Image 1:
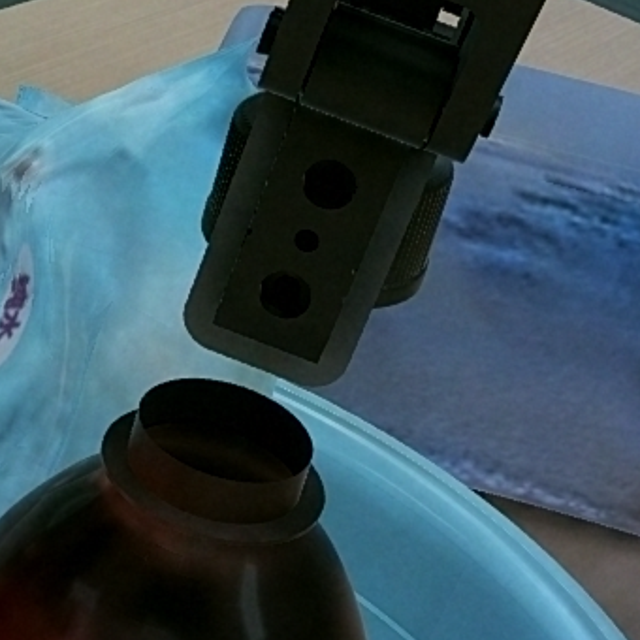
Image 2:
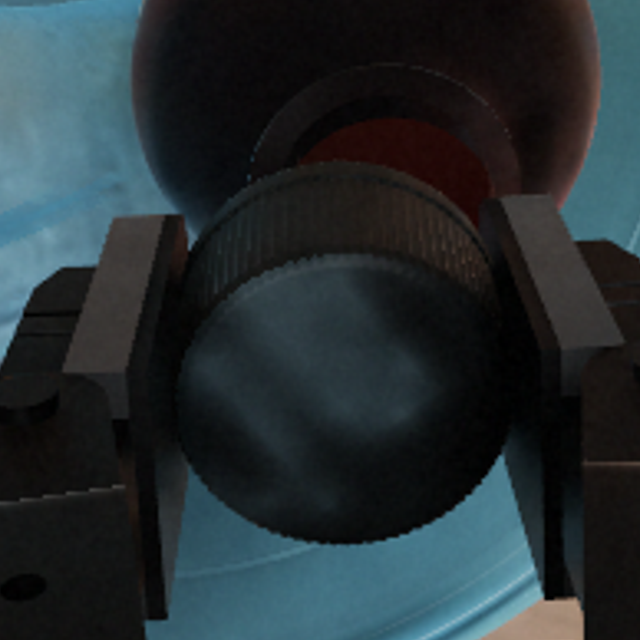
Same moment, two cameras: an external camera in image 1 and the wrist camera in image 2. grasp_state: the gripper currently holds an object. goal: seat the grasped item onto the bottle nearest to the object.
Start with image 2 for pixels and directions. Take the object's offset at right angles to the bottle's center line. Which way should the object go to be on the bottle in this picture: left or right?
right
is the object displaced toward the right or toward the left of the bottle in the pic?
toward the left
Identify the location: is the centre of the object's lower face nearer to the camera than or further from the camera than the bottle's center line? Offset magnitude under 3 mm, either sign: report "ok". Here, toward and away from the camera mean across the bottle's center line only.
Nearer
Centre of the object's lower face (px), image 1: (311, 249)
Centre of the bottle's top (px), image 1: (213, 468)
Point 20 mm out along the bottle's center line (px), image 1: (250, 348)
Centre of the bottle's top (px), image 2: (384, 194)
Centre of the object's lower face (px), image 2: (338, 306)
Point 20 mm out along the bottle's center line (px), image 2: (396, 274)
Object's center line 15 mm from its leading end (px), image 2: (343, 391)
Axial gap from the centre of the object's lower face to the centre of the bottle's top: 33.7 mm
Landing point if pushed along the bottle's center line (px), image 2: (327, 165)
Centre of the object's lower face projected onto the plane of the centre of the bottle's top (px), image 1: (248, 454)
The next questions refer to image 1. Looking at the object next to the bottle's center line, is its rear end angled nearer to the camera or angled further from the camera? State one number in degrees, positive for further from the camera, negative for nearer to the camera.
0
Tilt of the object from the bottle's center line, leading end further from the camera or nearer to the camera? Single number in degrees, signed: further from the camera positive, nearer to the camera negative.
0
